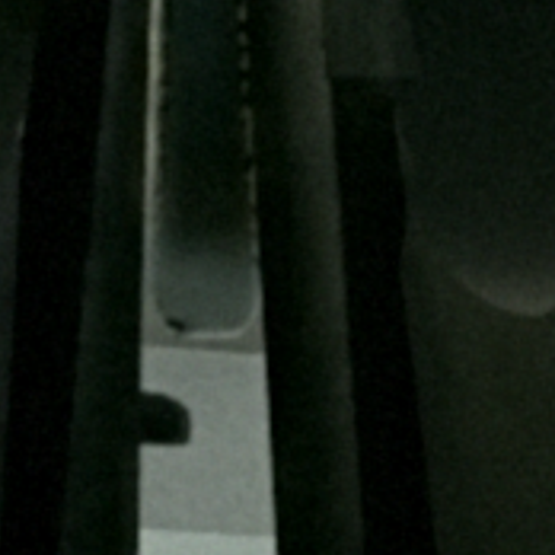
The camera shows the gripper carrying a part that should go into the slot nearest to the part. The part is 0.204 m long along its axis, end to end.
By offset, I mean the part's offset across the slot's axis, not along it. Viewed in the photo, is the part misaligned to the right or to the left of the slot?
Right
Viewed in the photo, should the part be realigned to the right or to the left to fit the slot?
Left
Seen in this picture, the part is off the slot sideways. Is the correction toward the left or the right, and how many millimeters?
Toward the left, 3 mm
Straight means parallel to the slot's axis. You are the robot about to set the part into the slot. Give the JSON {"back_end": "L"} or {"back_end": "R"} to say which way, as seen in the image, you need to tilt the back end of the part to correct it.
{"back_end": "R"}
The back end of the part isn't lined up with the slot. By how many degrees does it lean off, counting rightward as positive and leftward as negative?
-17°
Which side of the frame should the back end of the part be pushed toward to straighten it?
Right
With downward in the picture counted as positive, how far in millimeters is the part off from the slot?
-3 mm
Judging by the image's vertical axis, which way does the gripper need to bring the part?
Down
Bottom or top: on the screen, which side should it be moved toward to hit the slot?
bottom
